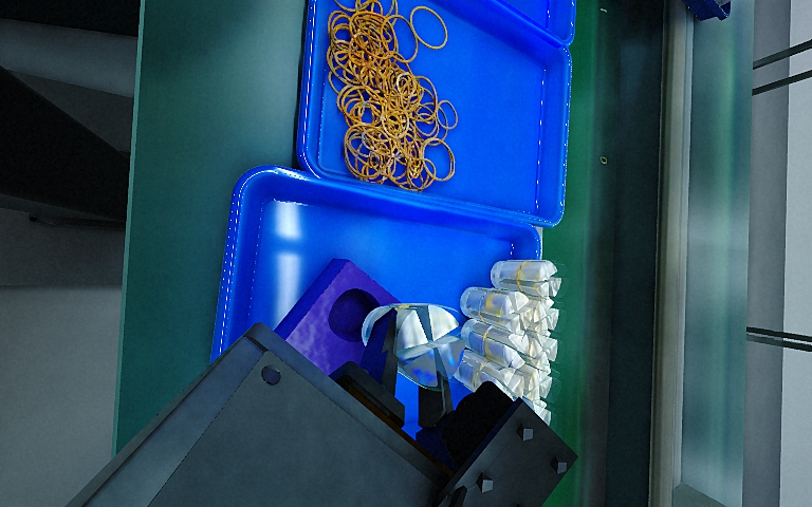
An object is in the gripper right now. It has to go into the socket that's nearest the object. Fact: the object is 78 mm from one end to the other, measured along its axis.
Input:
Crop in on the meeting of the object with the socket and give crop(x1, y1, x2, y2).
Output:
crop(240, 230, 450, 440)
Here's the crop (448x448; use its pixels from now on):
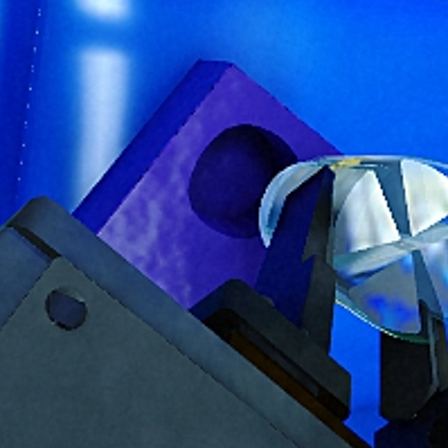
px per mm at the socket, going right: 2.7
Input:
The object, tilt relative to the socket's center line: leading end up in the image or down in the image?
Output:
down
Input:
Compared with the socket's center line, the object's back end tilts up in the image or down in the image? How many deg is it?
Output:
up, 8 deg
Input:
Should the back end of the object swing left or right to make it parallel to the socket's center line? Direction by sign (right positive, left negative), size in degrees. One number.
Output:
1
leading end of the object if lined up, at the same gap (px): (263, 192)
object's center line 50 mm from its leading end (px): (375, 233)
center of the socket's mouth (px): (246, 181)
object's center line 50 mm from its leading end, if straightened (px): (378, 258)
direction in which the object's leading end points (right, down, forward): [-0.44, 0.13, 0.89]
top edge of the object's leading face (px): (304, 161)
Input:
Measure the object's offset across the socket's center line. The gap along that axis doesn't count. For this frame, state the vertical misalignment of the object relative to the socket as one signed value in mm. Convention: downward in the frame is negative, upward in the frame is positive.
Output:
-9 mm
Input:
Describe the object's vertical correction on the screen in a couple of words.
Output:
Move it up
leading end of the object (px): (307, 213)
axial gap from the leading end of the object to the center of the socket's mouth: 19 mm
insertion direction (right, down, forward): [-0.46, -0.01, 0.89]
